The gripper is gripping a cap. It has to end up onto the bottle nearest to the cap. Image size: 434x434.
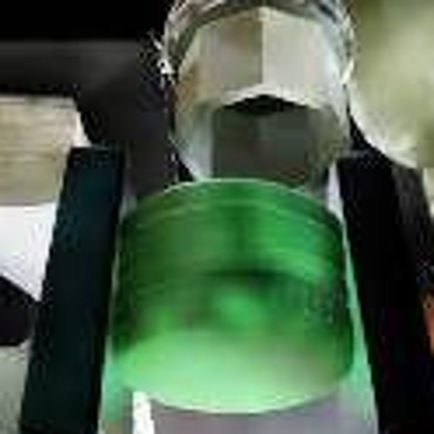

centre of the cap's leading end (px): (230,236)
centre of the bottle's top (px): (263,148)
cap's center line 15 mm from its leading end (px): (232,356)
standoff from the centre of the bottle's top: 9.4 mm
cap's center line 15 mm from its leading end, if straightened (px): (232,351)
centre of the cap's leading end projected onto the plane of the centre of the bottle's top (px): (230,174)

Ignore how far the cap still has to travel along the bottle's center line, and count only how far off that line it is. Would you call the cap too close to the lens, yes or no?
No

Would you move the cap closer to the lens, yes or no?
Yes

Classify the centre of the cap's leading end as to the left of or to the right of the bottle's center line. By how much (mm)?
left, 4.0 mm

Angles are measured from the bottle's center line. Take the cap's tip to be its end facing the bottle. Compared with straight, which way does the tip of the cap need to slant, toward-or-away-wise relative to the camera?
Away from the camera
